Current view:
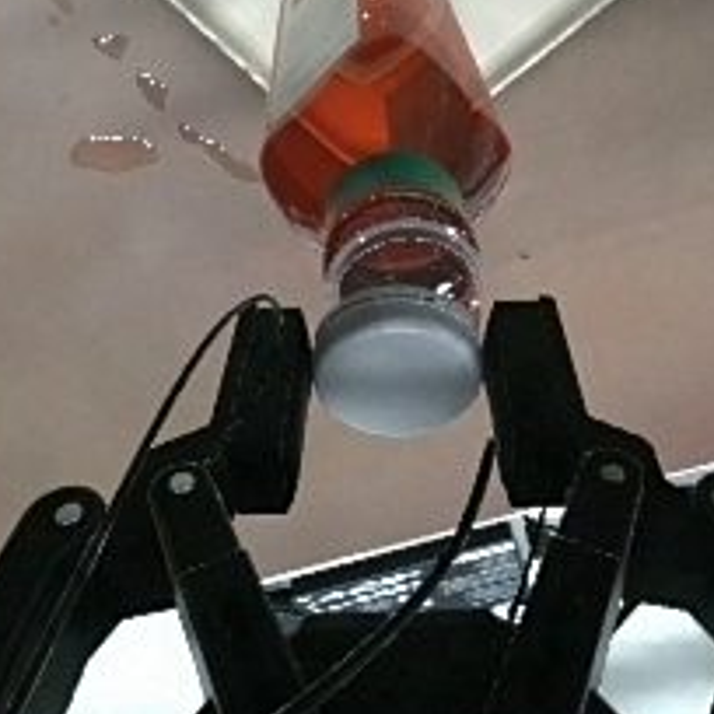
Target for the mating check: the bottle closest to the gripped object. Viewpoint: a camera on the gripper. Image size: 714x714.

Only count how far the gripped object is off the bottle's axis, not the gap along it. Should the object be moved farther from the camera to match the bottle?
No
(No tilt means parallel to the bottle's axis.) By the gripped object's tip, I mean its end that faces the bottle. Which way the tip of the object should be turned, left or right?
It should be turned to the left.
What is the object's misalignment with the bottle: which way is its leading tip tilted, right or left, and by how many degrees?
Right, 4.2 degrees
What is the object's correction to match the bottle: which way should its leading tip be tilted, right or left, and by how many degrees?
Left, 4.2 degrees
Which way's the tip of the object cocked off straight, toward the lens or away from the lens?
Toward
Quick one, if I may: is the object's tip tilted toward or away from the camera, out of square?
Toward
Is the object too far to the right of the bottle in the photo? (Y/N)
N
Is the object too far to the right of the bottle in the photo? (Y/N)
N
